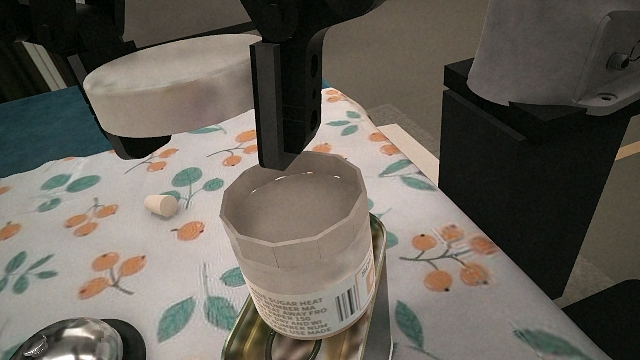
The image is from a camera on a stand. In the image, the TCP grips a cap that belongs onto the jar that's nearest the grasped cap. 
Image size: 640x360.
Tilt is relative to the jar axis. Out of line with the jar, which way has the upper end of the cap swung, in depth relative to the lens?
Away from the lens
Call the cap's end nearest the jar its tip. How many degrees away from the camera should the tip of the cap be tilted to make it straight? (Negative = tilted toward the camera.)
3°
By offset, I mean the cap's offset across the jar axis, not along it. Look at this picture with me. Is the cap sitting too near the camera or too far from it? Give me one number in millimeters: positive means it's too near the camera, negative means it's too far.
-22 mm
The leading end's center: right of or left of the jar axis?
left
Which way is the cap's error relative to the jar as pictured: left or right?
Left
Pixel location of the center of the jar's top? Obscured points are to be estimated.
(292, 191)
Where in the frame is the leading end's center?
(192, 97)
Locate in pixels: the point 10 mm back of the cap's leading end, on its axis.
(182, 66)
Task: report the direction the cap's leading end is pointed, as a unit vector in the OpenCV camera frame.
[0.13, 0.83, 0.54]
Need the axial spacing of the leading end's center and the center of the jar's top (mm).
31 mm
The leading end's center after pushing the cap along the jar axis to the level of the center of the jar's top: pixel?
(221, 174)
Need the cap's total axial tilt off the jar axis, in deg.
4 degrees
